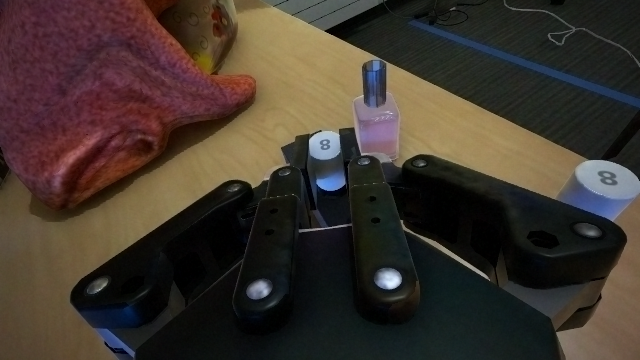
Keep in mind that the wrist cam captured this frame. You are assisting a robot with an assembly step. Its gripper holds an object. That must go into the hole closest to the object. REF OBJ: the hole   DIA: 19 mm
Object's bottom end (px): (331, 176)
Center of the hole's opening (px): (334, 185)
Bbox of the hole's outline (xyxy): [317, 172, 350, 198]
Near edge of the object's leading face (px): (334, 190)
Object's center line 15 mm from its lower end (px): (328, 160)
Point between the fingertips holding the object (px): (327, 148)
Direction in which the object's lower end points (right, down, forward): [0.14, 0.52, 0.84]
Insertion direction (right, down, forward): [0.16, 0.64, 0.75]
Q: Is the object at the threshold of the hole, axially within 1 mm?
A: No
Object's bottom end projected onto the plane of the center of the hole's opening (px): (334, 190)
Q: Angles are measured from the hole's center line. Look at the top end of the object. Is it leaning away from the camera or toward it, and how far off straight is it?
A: Toward the camera, 8.9 degrees
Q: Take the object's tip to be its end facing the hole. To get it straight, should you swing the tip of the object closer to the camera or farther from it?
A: closer
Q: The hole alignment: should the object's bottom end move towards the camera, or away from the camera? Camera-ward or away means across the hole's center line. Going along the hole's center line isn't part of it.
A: Away
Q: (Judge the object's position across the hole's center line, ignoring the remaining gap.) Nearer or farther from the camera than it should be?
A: nearer
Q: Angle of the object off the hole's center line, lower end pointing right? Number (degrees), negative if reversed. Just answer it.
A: -0.1
